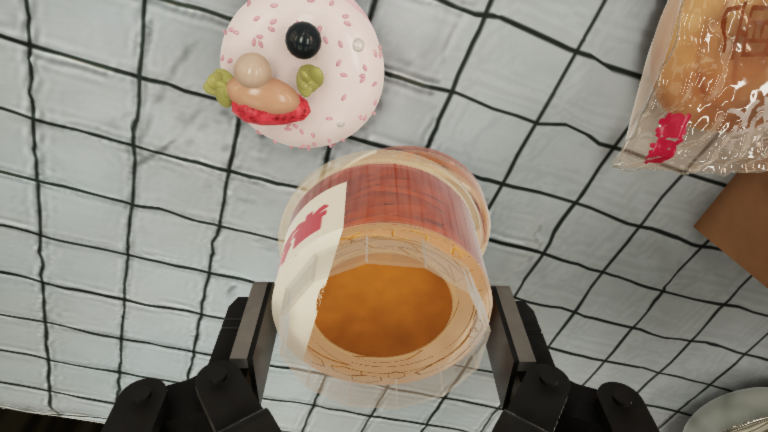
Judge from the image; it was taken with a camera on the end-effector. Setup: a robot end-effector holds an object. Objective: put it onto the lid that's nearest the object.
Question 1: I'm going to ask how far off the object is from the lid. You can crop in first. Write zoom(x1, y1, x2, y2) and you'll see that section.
zoom(150, 62, 520, 432)
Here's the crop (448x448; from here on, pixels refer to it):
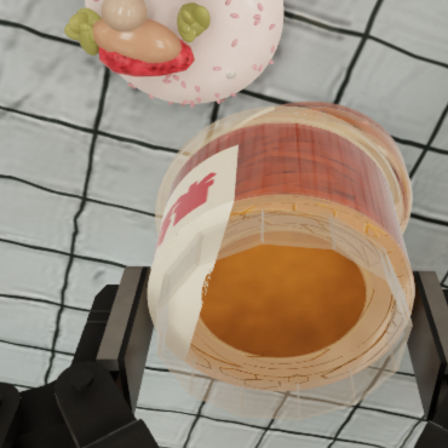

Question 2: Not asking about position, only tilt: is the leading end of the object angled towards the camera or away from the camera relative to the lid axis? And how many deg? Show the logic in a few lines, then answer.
If it were straight, the object would be seen about 38° from end-on
It's seen about 35° from end-on
Its tail end leans 38 - 35 = 3° towards the camera, so its leading end points away from the camera
=> Away, 3°

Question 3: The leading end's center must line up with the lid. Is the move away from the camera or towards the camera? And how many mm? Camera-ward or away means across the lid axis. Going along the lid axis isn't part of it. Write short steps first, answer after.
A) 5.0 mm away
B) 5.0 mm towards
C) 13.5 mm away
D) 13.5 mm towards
Leading end at (279, 212), lid at (309, 214)
Gap along the axis ≈ 4.4 mm
Pushed straight on, it lands at (279, 205)
Its miss has a component of 11.0 px towards the camera
Scale that way ≈ 2.21 px/mm
Offset = 11.0 / 2.21 = 5.0 mm
=> A

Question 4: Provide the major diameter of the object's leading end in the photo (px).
240 px

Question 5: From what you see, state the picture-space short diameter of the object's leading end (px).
196 px

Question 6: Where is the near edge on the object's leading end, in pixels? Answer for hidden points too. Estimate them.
(271, 104)

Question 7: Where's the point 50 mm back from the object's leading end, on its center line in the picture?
(282, 317)

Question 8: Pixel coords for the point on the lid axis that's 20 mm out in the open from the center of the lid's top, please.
(312, 251)

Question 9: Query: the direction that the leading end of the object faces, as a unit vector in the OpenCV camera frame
[-0.02, -0.54, 0.84]

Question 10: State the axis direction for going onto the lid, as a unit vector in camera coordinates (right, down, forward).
[-0.02, -0.58, 0.81]

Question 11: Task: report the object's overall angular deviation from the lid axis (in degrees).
3°
